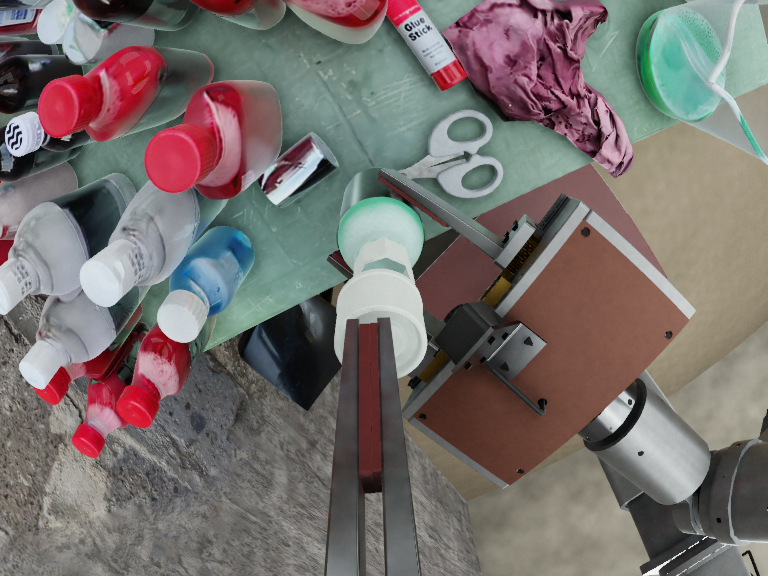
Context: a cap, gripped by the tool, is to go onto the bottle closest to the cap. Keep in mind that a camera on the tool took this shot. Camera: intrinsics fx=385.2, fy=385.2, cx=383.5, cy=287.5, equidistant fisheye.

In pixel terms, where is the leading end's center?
(379, 305)
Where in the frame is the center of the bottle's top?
(384, 282)
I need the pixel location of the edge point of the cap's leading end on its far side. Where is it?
(382, 340)
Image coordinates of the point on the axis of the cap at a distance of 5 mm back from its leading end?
(379, 312)
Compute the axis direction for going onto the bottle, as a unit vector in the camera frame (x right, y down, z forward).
[-0.04, -0.51, 0.86]
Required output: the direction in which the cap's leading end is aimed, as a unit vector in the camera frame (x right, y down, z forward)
[-0.02, -0.45, 0.89]
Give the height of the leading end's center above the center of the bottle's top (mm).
20.7 mm
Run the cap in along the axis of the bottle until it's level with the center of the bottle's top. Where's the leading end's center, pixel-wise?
(378, 278)
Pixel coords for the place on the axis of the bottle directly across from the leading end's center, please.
(386, 309)
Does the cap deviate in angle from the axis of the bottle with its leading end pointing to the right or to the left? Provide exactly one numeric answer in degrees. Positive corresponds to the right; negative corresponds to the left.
1
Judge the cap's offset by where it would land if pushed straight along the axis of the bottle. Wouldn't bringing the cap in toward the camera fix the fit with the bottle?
No
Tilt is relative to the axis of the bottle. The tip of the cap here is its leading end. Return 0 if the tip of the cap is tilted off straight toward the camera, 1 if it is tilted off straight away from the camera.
1
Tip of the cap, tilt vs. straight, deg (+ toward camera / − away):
-4°
